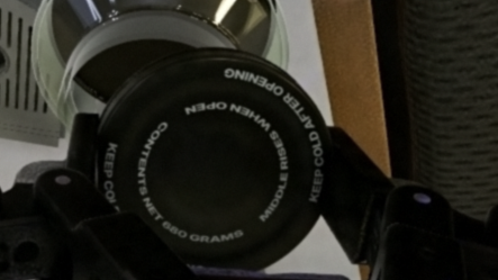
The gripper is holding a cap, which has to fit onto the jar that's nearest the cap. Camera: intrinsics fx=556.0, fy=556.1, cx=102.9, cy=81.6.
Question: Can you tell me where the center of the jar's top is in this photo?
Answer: (153, 118)
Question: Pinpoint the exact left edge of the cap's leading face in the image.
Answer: (90, 165)
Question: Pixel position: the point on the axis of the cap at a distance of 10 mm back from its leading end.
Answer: (213, 175)
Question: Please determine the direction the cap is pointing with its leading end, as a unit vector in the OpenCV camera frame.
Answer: [0.00, -0.23, 0.97]
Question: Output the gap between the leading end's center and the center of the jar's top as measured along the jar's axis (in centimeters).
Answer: 1.38 cm
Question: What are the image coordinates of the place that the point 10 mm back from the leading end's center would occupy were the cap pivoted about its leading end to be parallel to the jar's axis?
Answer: (208, 186)
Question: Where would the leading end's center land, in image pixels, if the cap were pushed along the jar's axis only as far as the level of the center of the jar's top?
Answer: (204, 131)
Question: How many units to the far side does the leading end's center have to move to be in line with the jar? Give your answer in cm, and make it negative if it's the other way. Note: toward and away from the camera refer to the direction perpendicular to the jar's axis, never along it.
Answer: -0.52
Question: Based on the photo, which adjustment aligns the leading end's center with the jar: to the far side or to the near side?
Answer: Near side
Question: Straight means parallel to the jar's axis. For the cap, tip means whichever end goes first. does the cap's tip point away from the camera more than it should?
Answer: yes
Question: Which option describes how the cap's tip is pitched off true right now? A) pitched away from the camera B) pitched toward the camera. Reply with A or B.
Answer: A
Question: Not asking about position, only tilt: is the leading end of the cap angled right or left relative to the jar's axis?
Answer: Left
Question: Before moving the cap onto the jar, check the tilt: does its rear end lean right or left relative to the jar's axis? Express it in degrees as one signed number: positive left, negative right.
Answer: -7
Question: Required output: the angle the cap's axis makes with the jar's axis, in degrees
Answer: 22°
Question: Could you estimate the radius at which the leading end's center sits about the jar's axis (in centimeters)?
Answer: 1.64 cm
